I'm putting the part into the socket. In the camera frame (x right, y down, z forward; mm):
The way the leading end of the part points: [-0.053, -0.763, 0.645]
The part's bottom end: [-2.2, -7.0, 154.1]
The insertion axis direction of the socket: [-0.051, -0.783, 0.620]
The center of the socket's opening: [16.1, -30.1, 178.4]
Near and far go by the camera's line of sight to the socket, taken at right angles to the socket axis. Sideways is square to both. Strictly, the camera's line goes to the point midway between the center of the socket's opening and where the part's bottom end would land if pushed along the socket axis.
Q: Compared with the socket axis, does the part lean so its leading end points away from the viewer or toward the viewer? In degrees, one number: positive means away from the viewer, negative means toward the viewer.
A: 2
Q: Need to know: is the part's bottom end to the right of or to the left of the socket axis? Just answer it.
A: left
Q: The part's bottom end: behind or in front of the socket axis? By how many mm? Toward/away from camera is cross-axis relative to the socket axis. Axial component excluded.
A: 6.8 mm in front
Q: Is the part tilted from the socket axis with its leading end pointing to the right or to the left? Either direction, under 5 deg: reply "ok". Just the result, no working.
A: ok
